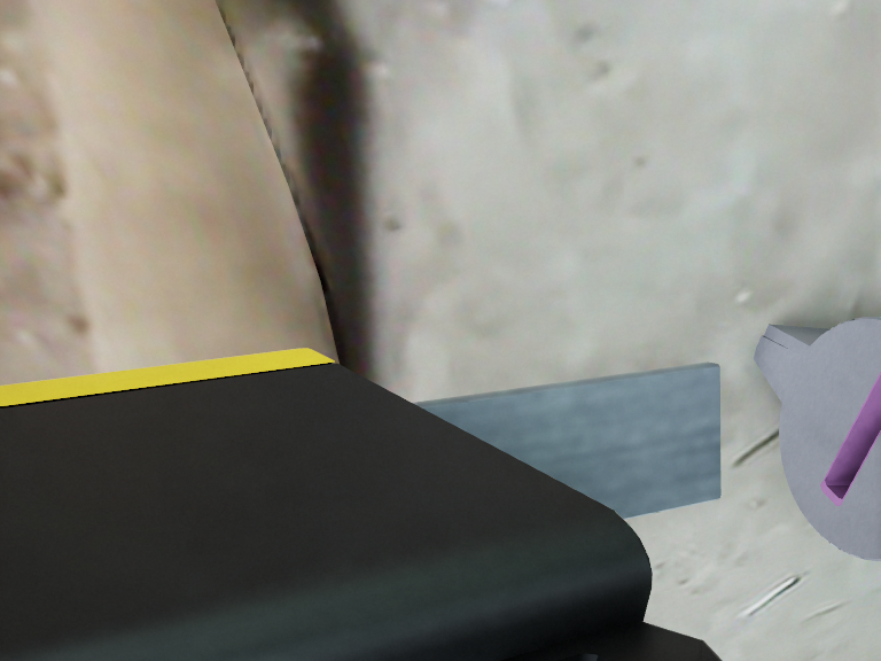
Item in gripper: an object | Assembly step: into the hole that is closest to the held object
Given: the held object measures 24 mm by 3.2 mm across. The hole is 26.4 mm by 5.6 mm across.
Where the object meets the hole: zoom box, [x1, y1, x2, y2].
[431, 211, 881, 661]
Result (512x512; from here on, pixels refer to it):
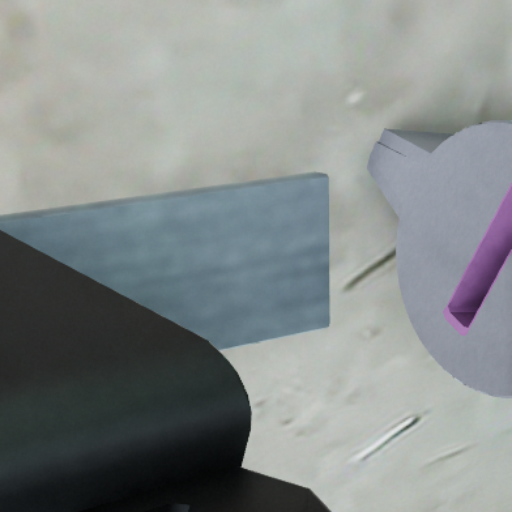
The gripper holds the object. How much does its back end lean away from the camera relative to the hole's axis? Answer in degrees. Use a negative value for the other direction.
-2
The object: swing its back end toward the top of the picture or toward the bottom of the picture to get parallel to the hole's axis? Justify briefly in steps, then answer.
Leading end at [324, 249]
30 mm back along its center line: [155, 279]
If it were straight, that would be at [149, 245]
The difference has a component of 34.0 px toward the bottom of the picture
At about 7.13 px/mm, that's 34.0 / 7.13 = 4.8 mm
Its back end leans asin(4.8 / 30) = 9° that way, so its leading end points toward the top of the picture
Final answer: up
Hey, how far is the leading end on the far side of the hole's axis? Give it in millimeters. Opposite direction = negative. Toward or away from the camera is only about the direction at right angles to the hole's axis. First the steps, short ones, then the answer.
Leading end at [324, 249], hole at [490, 257]
Gap along the axis ≈ 35.3 mm
Pushed straight in, it lands at [502, 254]
Its miss has a component of 12.5 px nearer to the camera
Scale that way ≈ 4.77 px/mm
Offset = 12.5 / 4.77 = 2.6 mm
Final answer: -2.6
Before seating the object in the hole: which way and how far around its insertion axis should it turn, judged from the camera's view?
clockwise 25°
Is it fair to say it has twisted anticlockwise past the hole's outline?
Yes
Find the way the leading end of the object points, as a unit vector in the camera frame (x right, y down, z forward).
[0.91, -0.10, 0.40]
